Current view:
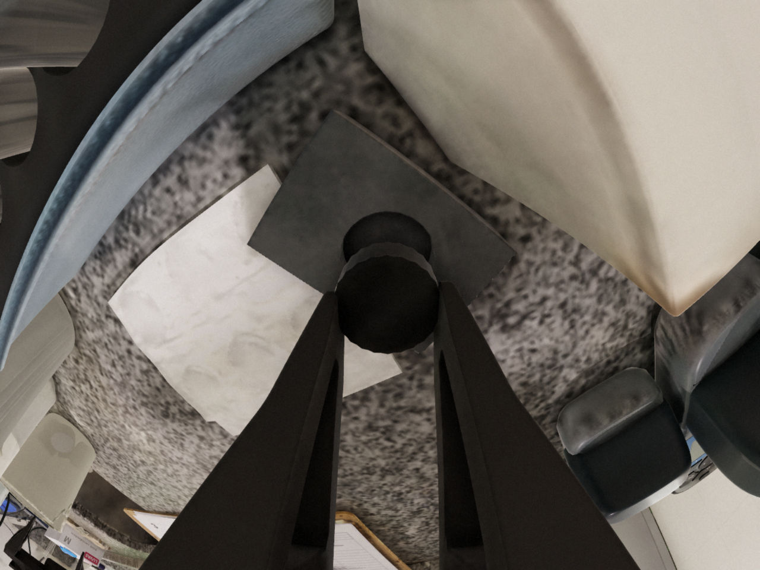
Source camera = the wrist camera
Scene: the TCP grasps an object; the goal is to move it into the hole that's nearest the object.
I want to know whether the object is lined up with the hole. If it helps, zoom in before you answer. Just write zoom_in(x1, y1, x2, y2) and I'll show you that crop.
zoom_in(280, 170, 470, 360)
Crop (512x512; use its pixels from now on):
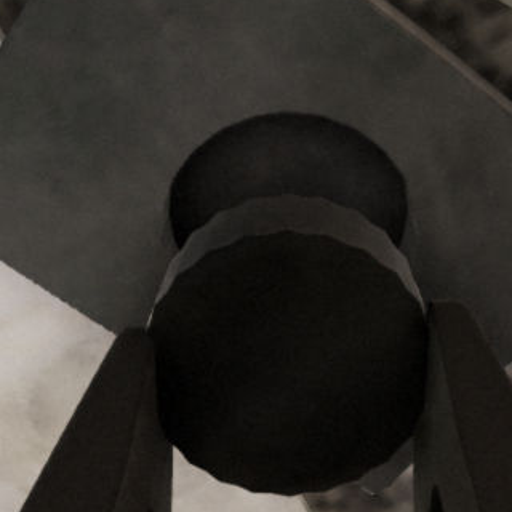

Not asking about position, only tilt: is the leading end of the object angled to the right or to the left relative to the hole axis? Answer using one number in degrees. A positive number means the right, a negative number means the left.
+0.4

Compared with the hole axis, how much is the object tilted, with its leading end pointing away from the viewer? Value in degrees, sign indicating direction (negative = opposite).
+3.7

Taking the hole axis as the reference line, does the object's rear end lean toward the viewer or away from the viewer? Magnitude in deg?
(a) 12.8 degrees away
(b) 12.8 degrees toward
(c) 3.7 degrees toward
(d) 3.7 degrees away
c

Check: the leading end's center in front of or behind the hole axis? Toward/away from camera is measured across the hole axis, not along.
behind

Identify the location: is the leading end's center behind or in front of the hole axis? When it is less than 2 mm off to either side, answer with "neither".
behind

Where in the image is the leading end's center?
[289, 317]

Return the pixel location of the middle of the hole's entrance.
[288, 236]

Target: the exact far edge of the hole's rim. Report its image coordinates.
[290, 349]

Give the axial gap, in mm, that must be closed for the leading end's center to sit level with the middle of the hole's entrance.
11 mm

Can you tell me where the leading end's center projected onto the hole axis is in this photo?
[289, 279]

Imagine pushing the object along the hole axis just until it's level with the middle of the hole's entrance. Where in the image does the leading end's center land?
[288, 271]
